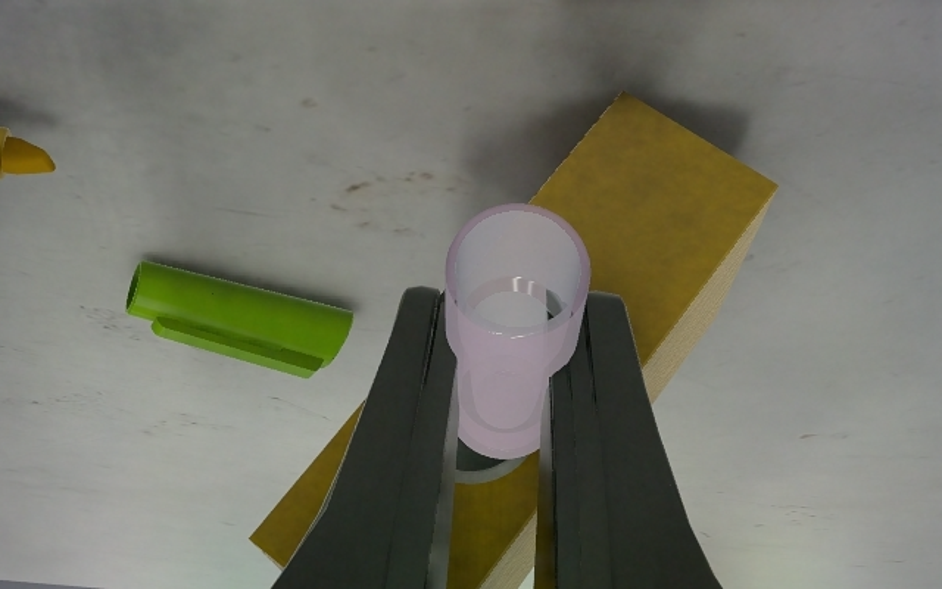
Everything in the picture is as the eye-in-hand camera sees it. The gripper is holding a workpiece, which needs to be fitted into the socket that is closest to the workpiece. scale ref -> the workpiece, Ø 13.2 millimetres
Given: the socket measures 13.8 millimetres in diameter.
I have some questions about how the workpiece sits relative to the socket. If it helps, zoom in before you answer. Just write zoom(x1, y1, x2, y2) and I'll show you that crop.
zoom(290, 130, 660, 500)
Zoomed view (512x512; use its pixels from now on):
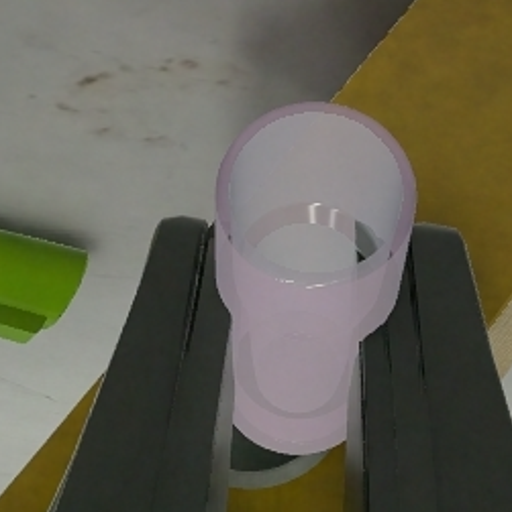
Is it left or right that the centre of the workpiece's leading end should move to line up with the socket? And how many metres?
0.0039 m left
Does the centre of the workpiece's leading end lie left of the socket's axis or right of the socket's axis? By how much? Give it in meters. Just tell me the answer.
0.0039 m right
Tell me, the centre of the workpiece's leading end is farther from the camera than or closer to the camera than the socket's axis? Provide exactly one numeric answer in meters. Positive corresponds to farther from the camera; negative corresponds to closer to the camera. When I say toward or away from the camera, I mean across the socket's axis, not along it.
-0.0004
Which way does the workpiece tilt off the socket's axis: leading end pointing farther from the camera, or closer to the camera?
farther
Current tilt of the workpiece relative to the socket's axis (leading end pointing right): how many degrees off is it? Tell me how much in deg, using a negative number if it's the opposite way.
-1
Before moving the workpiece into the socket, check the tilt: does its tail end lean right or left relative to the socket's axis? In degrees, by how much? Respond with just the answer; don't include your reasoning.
1° right
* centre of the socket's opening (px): (250, 392)
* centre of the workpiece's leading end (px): (297, 376)
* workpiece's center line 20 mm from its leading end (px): (305, 299)
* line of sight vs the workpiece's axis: 16°
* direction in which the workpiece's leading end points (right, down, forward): [0.00, 0.36, 0.93]
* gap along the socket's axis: 0.0055 m
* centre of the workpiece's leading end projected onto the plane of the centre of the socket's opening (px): (296, 396)
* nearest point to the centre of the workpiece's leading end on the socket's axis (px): (249, 372)
